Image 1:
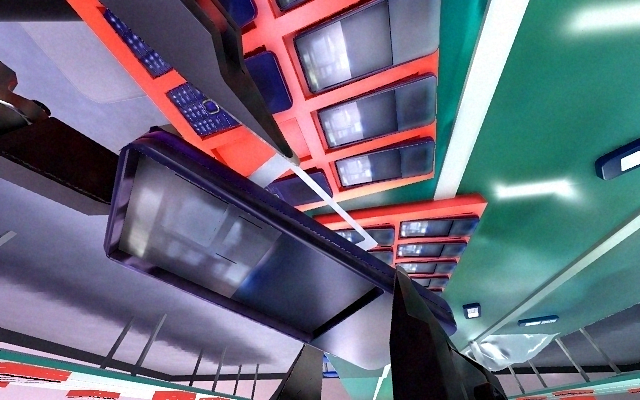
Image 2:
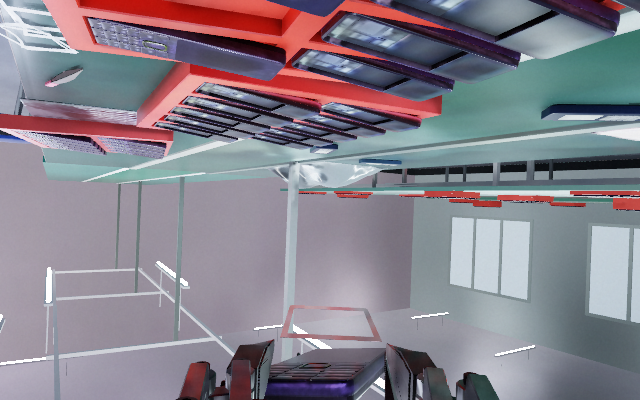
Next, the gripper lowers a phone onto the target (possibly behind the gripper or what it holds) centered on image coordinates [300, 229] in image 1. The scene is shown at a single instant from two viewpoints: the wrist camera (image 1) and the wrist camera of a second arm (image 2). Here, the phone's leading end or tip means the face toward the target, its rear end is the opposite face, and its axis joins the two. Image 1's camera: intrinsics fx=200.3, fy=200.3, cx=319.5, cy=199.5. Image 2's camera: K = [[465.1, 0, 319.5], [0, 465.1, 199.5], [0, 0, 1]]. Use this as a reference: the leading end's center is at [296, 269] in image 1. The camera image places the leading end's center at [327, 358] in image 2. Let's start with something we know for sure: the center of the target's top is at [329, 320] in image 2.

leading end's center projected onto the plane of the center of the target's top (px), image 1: [300, 229]
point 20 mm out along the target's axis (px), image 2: [328, 356]
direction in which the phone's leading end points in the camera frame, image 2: [-0.04, -0.98, 0.21]
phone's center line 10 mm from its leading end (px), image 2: [328, 377]
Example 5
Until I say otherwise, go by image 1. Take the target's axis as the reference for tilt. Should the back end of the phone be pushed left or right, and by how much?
Right, 5°
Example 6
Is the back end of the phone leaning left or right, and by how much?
Left, 5°
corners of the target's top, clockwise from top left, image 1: [204, 212], [281, 148], [380, 244], [310, 273]
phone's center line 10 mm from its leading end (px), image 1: [292, 290]
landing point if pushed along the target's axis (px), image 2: [329, 320]
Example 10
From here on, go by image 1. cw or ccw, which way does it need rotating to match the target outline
cw
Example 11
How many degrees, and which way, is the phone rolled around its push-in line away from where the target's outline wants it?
16° counterclockwise.
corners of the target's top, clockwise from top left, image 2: [289, 304], [367, 307], [382, 342], [279, 338]
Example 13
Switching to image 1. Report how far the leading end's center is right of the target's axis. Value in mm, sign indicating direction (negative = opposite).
-0.1
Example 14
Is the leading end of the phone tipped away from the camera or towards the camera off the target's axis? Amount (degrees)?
12 degrees away
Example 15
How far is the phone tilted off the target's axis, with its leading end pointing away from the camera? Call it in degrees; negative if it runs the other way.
+12
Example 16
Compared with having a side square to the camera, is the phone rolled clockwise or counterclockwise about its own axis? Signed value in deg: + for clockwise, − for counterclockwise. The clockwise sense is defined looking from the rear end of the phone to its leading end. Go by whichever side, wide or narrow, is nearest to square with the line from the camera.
+24
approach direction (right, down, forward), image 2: [0.04, -1.00, 0.00]
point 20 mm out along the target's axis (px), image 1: [297, 266]
